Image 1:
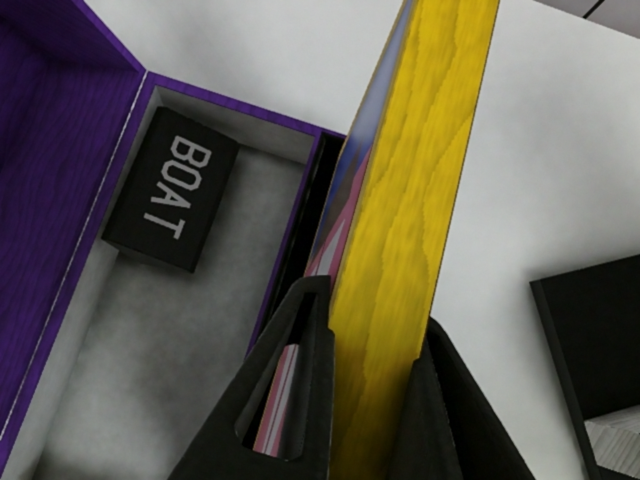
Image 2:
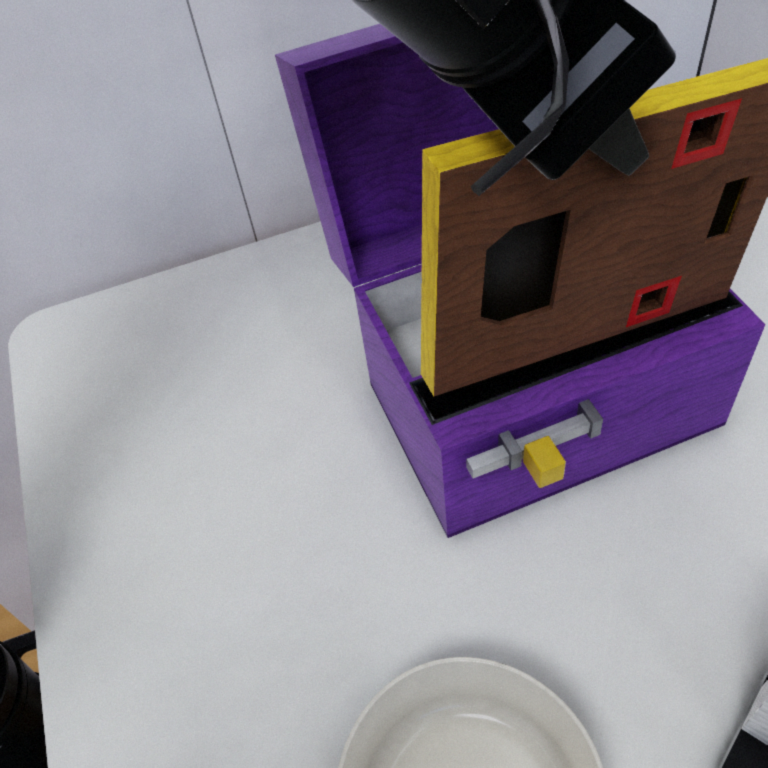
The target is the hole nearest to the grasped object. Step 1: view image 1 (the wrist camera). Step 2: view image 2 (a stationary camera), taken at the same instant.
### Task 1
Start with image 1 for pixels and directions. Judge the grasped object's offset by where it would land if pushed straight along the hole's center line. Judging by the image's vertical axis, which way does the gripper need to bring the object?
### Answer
Up

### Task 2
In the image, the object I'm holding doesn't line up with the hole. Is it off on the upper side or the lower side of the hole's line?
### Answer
lower

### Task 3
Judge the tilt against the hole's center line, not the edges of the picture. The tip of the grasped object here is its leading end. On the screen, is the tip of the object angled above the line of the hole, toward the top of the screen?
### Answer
No

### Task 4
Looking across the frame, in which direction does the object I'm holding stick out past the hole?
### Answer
To the right.

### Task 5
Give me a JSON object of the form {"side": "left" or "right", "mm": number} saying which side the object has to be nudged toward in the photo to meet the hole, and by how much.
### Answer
{"side": "left", "mm": 3.2}
